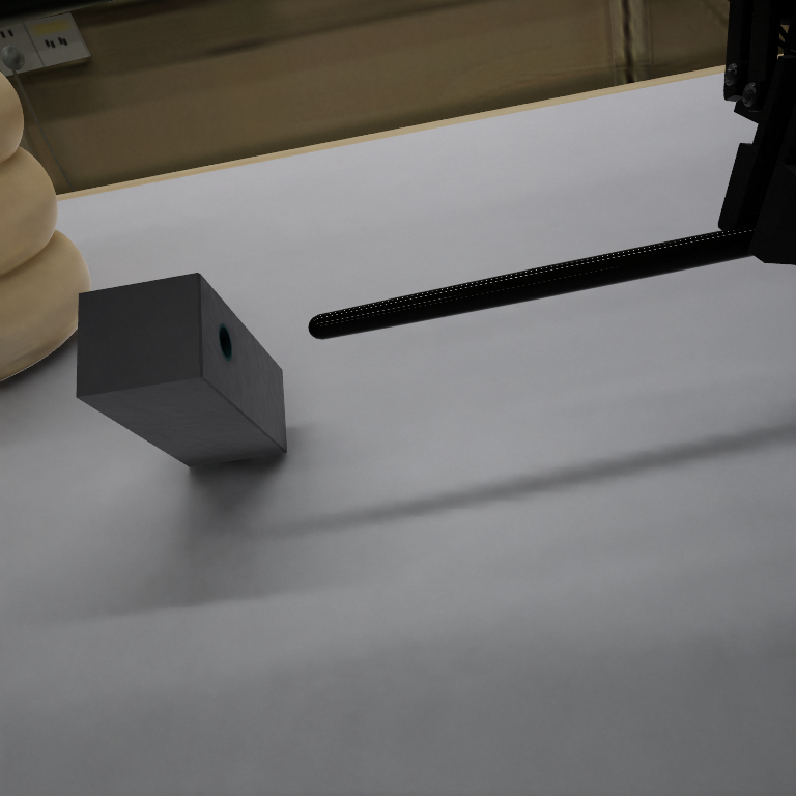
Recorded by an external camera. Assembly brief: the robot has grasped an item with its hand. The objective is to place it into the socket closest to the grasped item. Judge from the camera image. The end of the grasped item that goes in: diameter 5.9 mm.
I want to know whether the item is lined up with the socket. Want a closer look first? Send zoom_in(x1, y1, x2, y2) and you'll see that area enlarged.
zoom_in(140, 240, 430, 530)
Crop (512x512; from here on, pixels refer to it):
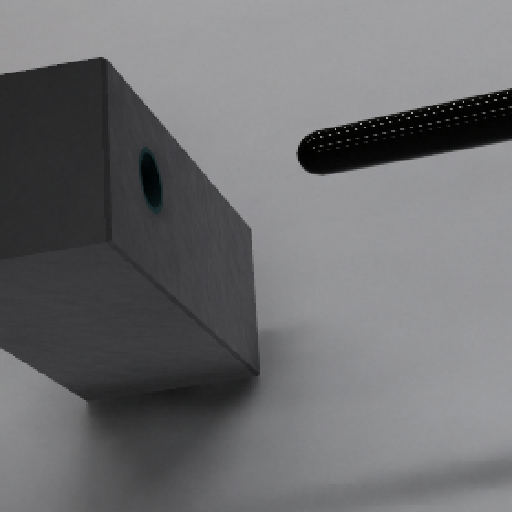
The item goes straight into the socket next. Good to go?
No. Tilt the item's tail end 2° toward the bottom of the picture and 7° nearer to the camera, pivoting on its leading end. Then guide it straight in.
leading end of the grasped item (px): (297, 157)
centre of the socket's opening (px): (151, 180)
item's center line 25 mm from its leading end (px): (496, 117)
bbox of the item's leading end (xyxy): [293, 138, 302, 177]
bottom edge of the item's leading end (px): (301, 177)
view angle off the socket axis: 72°
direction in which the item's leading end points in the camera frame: [-0.98, 0.20, 0.02]
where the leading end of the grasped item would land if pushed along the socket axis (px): (152, 182)
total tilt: 7°
